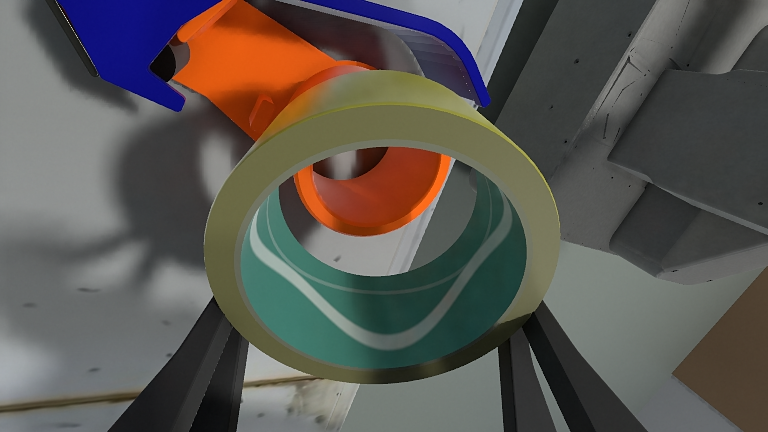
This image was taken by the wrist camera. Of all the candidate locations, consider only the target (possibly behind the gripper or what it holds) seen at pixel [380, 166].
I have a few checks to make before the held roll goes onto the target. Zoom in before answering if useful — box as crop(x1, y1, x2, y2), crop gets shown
crop(120, 0, 530, 410)
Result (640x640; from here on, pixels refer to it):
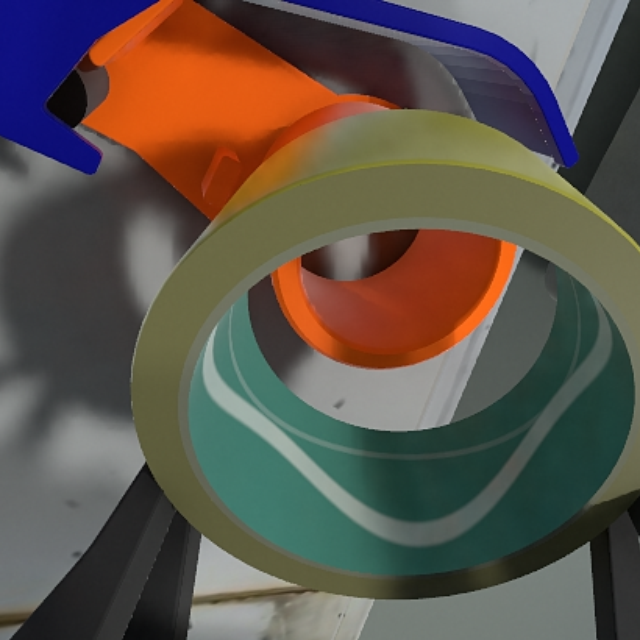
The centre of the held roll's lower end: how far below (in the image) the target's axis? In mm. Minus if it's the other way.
+4.6
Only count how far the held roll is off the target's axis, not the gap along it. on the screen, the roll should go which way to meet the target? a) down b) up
b
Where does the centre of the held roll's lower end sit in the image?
[404, 314]
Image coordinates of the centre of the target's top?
[406, 259]
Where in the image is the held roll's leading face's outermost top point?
[403, 108]
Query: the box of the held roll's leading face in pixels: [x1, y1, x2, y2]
[208, 109, 594, 454]
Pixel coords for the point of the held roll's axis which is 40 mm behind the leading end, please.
[414, 419]
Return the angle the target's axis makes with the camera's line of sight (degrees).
29 deg
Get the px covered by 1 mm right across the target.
3.3
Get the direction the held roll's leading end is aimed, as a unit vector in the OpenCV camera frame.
[-0.05, -0.52, 0.85]
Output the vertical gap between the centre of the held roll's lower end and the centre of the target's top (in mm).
23.0 mm
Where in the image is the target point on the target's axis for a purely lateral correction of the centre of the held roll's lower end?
[438, 291]
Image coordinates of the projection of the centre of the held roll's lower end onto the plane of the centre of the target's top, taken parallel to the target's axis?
[376, 279]
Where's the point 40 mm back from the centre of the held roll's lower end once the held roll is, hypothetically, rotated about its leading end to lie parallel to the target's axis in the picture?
[480, 406]
